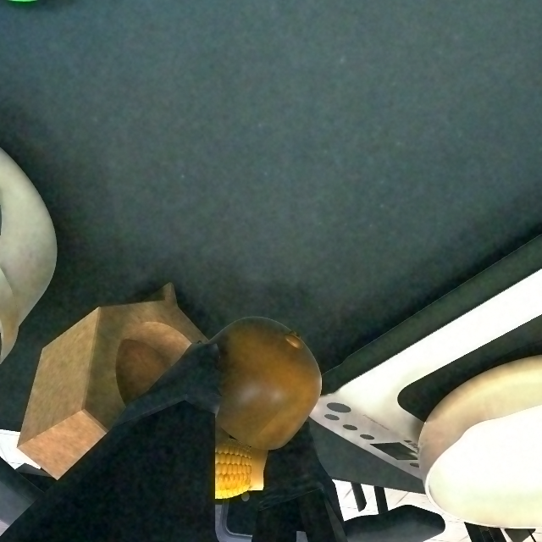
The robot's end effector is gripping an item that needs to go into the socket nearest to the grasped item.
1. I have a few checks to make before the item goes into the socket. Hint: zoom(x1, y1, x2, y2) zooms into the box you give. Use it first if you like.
zoom(70, 232, 380, 542)
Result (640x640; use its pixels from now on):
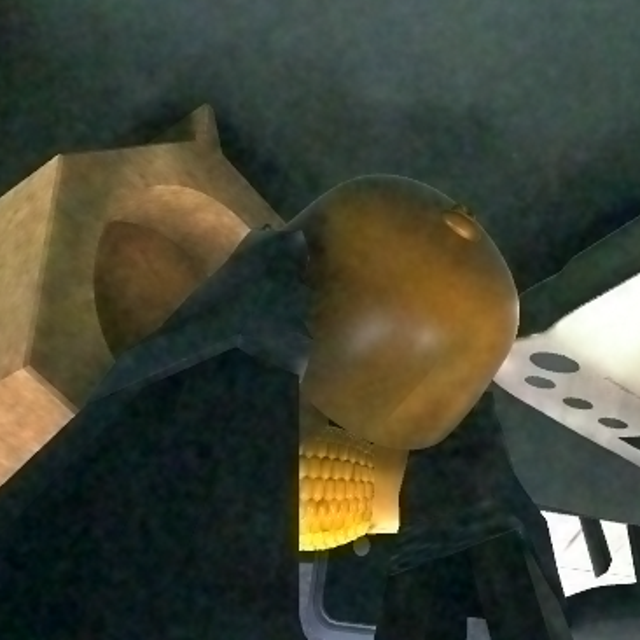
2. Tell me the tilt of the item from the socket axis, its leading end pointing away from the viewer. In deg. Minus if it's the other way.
-3
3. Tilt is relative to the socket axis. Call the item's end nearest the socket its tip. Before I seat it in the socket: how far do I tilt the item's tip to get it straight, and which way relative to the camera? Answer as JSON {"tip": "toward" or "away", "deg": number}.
{"tip": "away", "deg": 3}
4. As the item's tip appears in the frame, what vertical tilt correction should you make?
Tip tilted up
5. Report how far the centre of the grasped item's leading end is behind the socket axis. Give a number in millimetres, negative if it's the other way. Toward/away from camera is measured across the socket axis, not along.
-3.6
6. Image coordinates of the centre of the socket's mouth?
(205, 297)
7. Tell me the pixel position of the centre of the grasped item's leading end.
(355, 336)
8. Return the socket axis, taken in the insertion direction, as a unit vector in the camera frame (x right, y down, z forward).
[-0.78, 0.48, 0.40]
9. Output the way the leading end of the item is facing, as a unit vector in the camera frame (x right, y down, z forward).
[-0.64, 0.72, 0.27]
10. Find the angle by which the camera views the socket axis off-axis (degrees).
46°
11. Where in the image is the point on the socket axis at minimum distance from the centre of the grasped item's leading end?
(321, 234)
